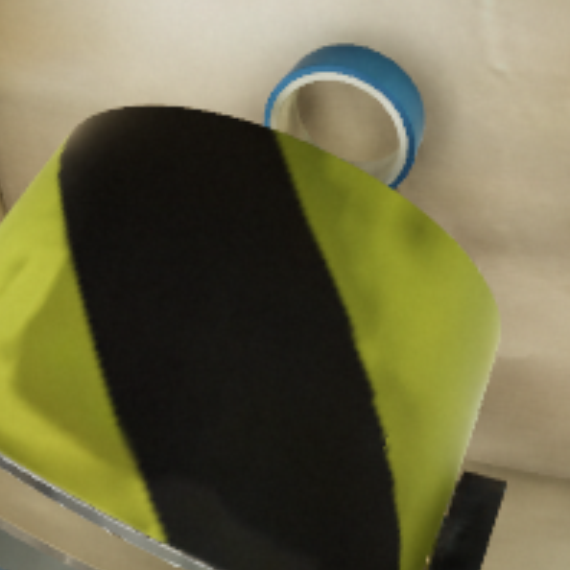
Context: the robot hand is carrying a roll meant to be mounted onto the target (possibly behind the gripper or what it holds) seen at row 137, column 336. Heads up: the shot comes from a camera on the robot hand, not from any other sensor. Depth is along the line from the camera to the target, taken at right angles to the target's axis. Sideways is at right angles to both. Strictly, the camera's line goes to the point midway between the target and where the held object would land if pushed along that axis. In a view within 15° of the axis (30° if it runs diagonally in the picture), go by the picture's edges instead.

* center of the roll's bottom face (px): [265, 276]
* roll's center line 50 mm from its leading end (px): [133, 523]
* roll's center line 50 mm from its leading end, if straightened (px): [123, 497]
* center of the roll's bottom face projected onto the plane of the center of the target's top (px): [330, 167]
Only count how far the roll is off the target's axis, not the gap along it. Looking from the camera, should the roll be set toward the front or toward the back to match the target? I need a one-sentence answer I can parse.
It should be set toward the front.
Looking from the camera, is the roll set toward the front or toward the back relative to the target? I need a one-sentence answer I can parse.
It is set toward the back.
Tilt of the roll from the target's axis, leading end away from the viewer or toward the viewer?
toward
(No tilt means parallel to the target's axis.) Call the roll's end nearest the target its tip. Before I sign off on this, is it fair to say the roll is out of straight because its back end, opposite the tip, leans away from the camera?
Yes
